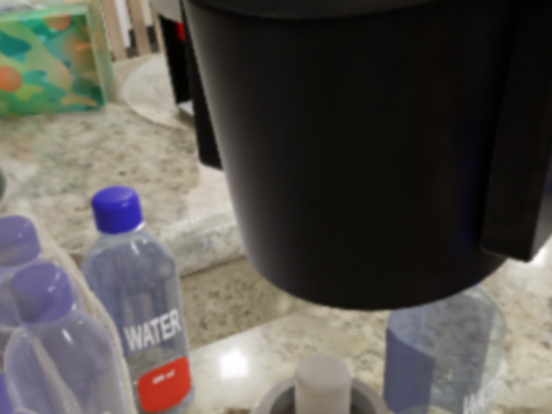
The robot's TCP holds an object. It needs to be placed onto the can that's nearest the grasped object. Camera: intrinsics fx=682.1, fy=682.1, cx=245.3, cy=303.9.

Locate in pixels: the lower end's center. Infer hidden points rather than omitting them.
[376, 211]
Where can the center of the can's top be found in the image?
[322, 369]
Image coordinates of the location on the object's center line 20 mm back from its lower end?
[370, 114]
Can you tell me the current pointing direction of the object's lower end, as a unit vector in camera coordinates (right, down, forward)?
[0.18, 0.69, 0.70]
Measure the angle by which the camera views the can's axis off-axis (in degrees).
49
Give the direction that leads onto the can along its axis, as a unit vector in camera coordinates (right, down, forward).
[0.07, 0.81, 0.58]
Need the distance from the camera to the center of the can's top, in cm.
14.7 cm
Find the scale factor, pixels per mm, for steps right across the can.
4.7
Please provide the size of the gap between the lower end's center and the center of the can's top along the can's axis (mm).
36.2
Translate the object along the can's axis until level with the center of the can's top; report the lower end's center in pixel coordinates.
[368, 360]
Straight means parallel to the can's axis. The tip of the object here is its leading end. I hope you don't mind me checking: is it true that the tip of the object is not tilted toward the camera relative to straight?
Yes
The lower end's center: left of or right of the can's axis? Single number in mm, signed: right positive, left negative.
9.8
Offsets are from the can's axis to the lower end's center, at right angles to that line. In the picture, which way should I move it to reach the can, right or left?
left
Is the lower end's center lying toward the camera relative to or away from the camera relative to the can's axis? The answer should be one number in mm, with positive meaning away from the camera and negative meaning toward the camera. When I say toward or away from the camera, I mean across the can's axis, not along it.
3.5
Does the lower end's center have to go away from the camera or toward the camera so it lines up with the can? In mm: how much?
3.5 mm toward
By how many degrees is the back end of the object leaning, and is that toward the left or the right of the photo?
5°, toward the left.
